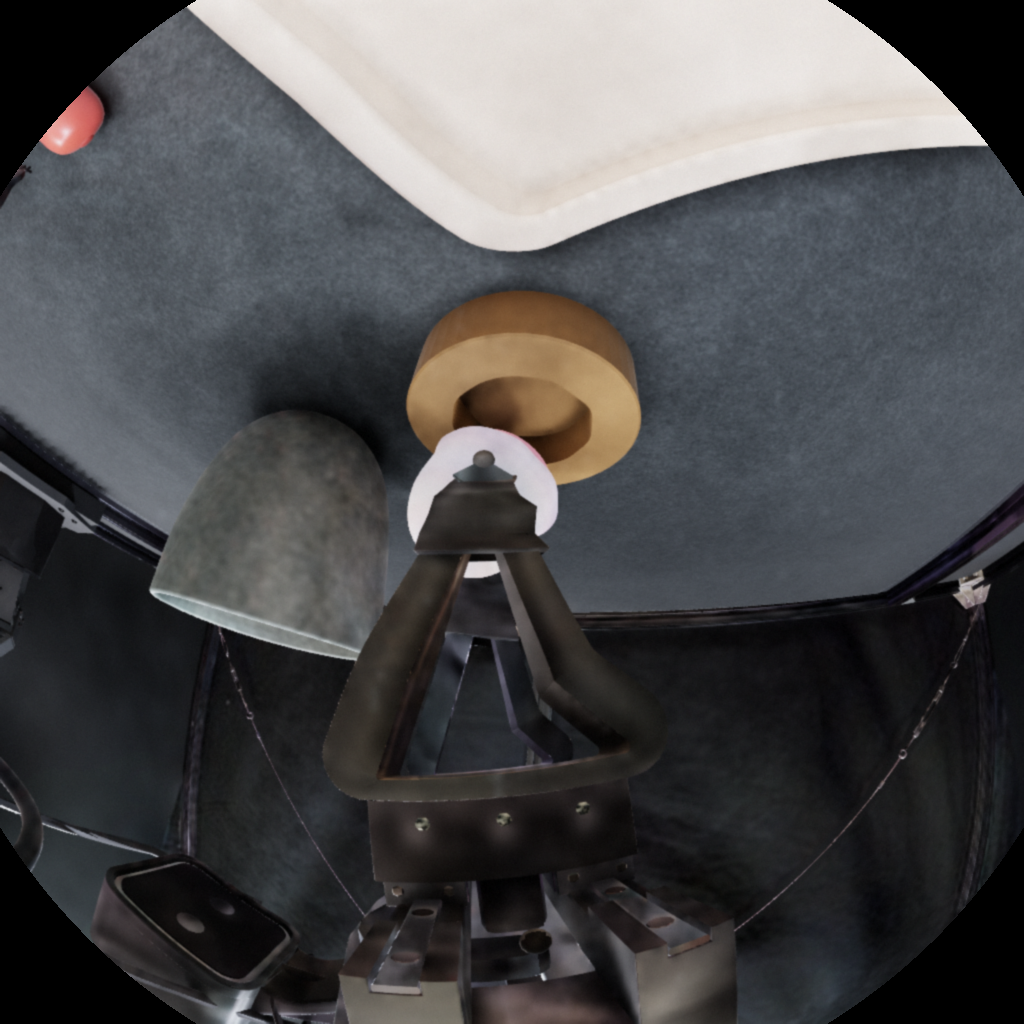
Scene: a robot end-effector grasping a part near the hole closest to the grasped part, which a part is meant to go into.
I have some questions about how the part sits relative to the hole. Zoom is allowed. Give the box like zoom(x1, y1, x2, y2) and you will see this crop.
zoom(370, 240, 680, 550)
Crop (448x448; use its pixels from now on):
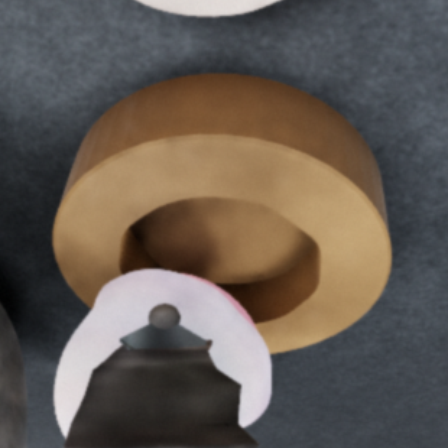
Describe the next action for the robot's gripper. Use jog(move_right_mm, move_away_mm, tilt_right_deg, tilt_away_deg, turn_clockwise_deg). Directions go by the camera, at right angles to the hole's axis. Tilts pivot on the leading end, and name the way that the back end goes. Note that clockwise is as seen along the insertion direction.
jog(3.2, -11.9, 23, 8, 0)
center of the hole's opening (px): [220, 270]
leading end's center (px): [200, 325]
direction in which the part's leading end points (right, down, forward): [0.47, -0.71, 0.53]
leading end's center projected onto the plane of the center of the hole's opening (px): [203, 298]
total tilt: 25 deg
